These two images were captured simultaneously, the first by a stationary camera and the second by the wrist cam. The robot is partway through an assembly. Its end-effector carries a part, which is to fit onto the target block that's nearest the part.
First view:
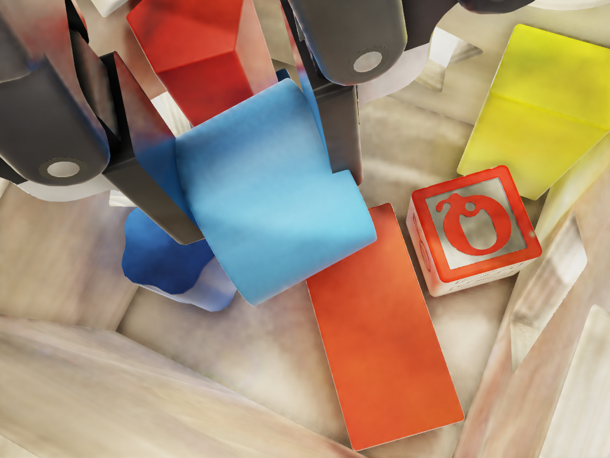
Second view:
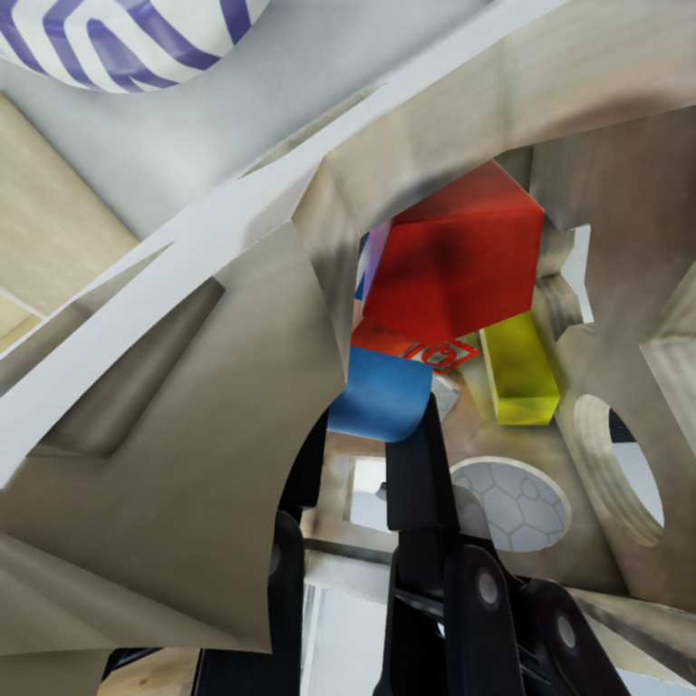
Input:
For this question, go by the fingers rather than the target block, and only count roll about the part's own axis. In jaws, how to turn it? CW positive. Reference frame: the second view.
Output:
+10.5°

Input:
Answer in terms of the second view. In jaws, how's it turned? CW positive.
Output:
-10.5°

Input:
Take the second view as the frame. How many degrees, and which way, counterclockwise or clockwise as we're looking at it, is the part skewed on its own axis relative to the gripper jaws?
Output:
10.5 degrees counterclockwise

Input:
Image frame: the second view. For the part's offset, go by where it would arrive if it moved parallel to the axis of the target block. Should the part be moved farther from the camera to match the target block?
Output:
Yes

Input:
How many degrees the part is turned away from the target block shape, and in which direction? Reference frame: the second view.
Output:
12.0° counterclockwise

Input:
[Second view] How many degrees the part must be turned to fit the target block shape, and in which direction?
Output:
12.0° clockwise

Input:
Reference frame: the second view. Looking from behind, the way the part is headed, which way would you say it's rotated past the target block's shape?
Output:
Counterclockwise.

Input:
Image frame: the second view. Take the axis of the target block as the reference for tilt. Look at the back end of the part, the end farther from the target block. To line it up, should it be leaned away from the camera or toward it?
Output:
Toward it
